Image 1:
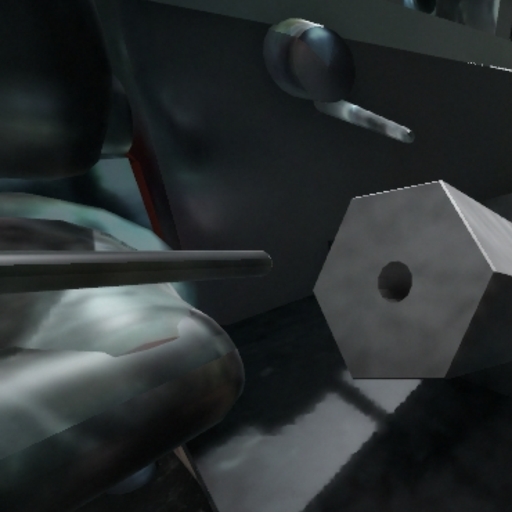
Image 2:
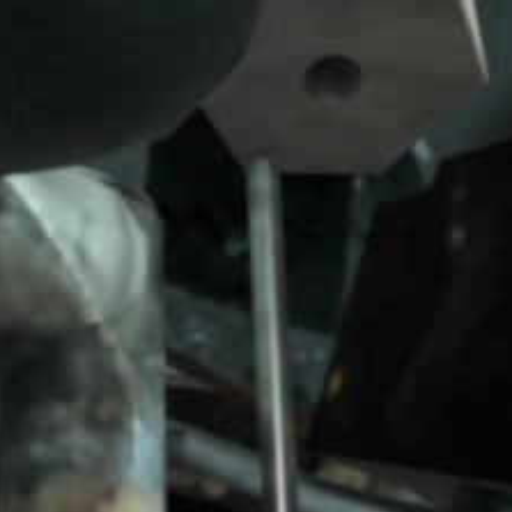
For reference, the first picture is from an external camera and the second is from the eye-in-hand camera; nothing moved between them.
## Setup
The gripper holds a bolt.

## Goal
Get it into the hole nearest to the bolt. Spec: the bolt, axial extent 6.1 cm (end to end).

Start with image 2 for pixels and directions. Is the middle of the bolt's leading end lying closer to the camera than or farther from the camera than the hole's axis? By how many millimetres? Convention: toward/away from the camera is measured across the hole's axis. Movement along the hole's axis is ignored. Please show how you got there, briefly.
Image 2: leading end at x=262, y=165, hole at x=332, y=79
Image 1: leading end at x=264, y=263, hole at x=394, y=281
Let g be the gap along the axis, d the offset away from image 2's camera, and s the offset to the right in image 2
s ≈ -10.3 mm
In image 2 it looks 9.3 mm out along the axis: 0.67 g + 0.74 d + 0.04 s = 9.3
In image 1 it looks 20.8 mm out along the axis: 0.64 g - 0.27 d - 0.72 s = 20.8
Solving: g = 19.1 mm, d = -4.2 mm
So: 4.2 mm closer
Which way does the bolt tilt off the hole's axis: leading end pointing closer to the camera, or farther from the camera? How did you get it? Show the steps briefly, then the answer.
If it were straight, the bolt would be seen about 47° from end-on
It's seen about 57° from end-on
Its back end leans 57 - 47 = 10° farther from the camera, so its leading end points closer to the camera
So: closer
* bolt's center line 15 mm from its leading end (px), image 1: x=154, y=267
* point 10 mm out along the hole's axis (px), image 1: x=357, y=276
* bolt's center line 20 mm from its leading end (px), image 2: x=269, y=301
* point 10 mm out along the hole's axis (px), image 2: x=336, y=130
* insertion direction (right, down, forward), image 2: [0.02, -0.90, 0.44]
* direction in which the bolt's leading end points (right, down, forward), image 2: [-0.02, -0.96, 0.28]
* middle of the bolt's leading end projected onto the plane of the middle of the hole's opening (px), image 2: x=259, y=64
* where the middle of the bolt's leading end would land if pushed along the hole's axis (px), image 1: x=352, y=275
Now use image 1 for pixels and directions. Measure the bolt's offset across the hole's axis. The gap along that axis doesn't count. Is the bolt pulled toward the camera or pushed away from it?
pushed
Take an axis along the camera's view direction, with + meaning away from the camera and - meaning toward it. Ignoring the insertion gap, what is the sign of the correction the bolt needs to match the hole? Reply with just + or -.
-
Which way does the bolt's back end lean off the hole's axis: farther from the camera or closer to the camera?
closer
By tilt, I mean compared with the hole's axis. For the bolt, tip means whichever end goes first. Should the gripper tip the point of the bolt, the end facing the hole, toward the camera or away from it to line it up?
Toward the camera
